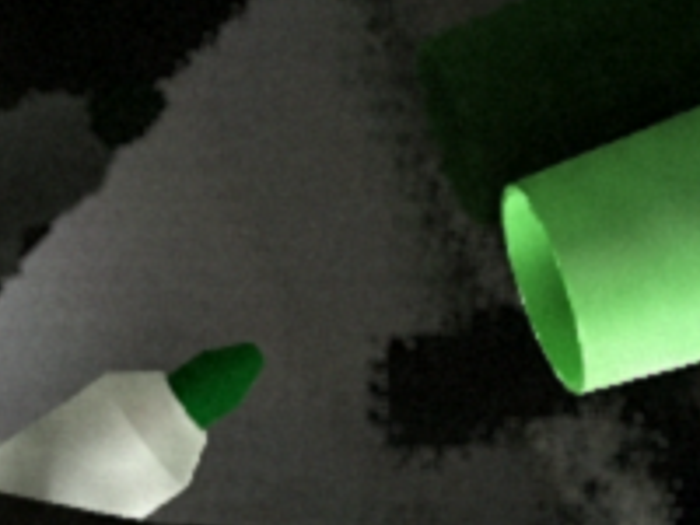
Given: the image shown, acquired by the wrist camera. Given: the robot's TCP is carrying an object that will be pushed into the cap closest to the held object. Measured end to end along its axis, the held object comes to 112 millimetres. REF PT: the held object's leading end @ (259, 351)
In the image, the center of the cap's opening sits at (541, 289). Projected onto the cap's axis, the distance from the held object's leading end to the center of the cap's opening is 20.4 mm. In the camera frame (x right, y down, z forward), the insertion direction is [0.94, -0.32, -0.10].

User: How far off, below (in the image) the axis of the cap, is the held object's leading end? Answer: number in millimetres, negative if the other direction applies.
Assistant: -2.2
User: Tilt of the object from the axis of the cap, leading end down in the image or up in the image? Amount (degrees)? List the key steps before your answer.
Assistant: Leading end at (259, 351)
10 mm back along its center line: (135, 438)
If it were straight, that would be at (115, 400)
The difference has a component of 42.2 px down in the image
At about 15.13 px/mm, that's 42.2 / 15.13 = 2.8 mm
Its back end leans asin(2.8 / 10) = 16° that way, so its leading end points up in the image
Answer: up, 16°
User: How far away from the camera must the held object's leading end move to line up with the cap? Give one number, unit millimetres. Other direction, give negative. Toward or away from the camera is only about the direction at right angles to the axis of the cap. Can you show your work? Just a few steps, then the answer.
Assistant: Leading end at (259, 351), cap at (541, 289)
Gap along the axis ≈ 20.4 mm
Pushed straight in, it lands at (565, 246)
Its miss has a component of 35.8 px towards the camera
Scale that way ≈ 3.4 px/mm
Offset = 35.8 / 3.4 = 10.5 mm
Answer: 10.5
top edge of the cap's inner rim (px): (509, 194)
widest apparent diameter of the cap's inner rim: 199 px
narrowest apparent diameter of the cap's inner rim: 44 px
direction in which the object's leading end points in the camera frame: [0.80, -0.57, -0.18]
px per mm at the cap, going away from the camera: 3.1
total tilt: 17°
